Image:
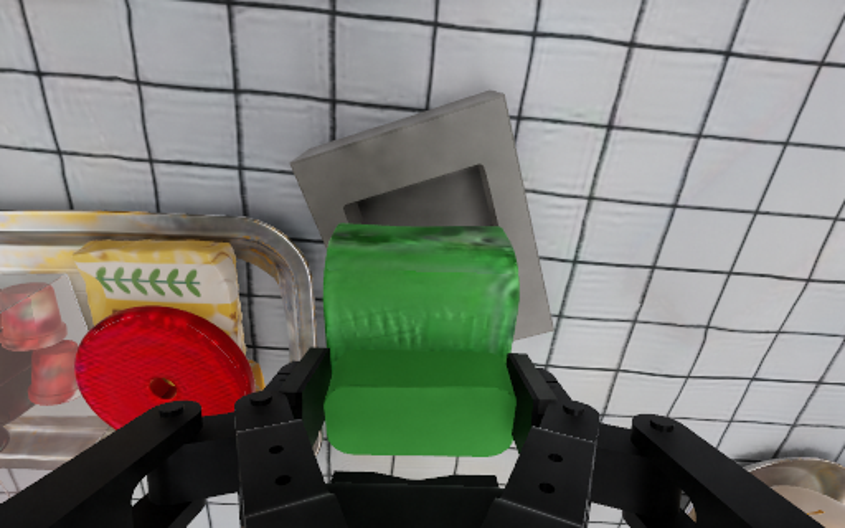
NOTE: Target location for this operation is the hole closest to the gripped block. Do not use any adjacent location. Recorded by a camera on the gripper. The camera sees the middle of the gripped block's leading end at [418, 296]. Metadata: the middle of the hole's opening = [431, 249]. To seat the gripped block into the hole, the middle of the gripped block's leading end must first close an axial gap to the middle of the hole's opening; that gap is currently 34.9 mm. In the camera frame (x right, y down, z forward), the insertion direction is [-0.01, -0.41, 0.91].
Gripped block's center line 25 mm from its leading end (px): [417, 329]
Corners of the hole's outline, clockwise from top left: [340, 206], [483, 162], [514, 289], [387, 323]
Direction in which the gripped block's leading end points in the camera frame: [0.00, -0.40, 0.92]
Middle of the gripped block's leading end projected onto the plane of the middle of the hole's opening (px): [418, 262]
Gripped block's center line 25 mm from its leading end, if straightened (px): [418, 330]
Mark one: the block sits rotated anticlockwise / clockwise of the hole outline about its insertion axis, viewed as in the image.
clockwise
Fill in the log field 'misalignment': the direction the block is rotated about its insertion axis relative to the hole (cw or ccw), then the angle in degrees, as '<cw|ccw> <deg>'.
cw 18
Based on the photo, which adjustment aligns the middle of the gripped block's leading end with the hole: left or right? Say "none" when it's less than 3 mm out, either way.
Right
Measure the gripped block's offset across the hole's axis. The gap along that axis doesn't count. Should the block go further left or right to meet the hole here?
right
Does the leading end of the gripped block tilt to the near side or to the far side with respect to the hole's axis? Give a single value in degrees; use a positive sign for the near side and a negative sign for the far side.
-1
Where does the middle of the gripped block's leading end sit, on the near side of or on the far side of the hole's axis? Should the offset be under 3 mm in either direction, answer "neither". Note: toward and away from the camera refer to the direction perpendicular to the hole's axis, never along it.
Far side
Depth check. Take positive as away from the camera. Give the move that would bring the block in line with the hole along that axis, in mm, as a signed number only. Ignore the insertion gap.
-6.4
